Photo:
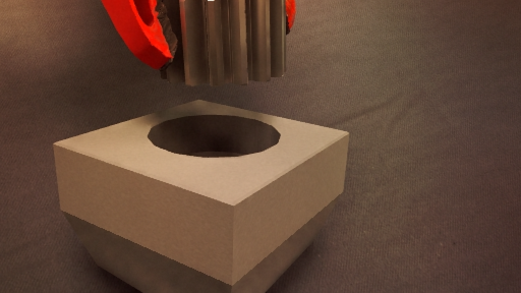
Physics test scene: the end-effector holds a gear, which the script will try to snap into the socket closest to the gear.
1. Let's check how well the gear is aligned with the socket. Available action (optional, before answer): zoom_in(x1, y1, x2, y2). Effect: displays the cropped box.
zoom_in(110, 0, 340, 230)
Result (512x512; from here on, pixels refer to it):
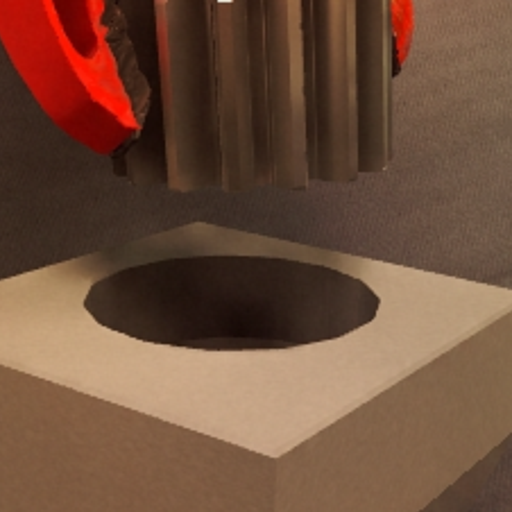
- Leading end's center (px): (254, 164)
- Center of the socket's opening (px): (233, 297)
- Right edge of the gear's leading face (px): (392, 158)
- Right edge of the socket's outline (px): (379, 299)
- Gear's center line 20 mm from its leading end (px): (247, 29)
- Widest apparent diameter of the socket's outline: 294 px
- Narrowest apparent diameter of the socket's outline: 95 px
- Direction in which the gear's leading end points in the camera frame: [0.03, 0.94, 0.33]
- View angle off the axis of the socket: 71°
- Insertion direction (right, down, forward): [-0.04, 0.94, 0.34]
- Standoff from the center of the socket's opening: 19.4 mm
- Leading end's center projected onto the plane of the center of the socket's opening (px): (252, 285)
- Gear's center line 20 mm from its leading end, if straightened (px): (255, 29)
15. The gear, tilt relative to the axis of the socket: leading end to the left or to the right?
Right
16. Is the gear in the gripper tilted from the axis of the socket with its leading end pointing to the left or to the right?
Right
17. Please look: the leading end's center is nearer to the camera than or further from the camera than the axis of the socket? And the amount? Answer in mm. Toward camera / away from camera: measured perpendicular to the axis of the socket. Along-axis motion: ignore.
Further, 6.1 mm
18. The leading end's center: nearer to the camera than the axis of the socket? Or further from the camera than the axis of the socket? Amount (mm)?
Further, 6.1 mm
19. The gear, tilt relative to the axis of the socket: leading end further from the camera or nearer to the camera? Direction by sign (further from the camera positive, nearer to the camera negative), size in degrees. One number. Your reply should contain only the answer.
-1
